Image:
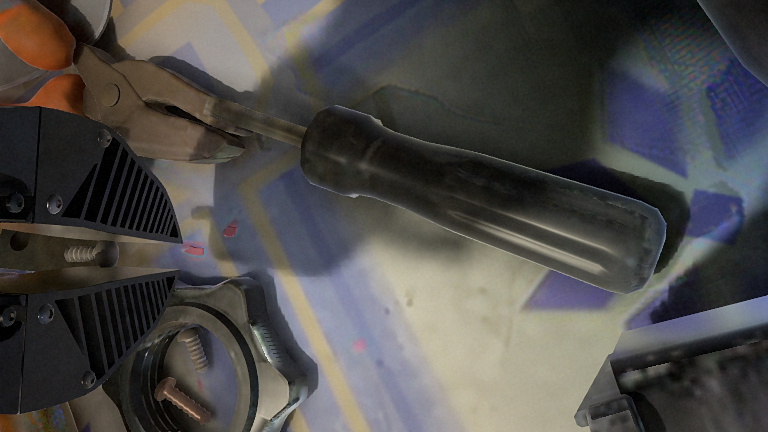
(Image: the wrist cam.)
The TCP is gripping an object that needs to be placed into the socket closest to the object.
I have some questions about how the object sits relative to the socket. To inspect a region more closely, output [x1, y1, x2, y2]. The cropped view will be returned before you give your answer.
[0, 170, 150, 320]
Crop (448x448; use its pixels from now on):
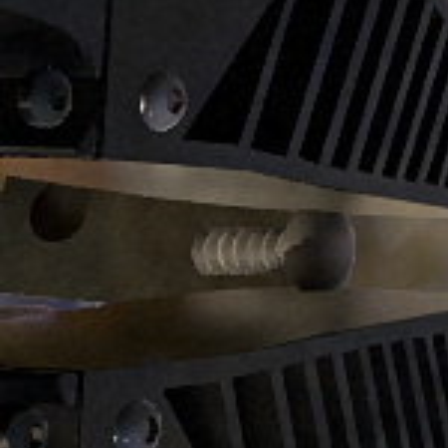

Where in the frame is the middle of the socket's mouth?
(59, 211)

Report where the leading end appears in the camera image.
(192, 251)

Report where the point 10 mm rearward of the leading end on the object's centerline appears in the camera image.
(282, 250)

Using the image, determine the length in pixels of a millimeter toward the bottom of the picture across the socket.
10.4

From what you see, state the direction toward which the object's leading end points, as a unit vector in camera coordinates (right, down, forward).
[-0.97, 0.03, 0.26]

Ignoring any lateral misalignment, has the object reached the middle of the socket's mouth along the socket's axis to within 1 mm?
no

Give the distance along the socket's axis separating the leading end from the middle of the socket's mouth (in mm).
19.2

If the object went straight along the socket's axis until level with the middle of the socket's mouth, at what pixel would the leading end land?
(52, 208)

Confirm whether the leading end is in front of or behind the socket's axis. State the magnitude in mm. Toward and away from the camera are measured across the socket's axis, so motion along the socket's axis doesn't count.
0.9 mm in front

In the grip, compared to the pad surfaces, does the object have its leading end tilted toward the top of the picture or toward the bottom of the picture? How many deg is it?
4 deg down

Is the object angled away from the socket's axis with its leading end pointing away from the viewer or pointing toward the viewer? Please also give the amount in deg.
4 deg toward

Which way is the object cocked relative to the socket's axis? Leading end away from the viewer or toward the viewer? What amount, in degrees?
4 deg toward
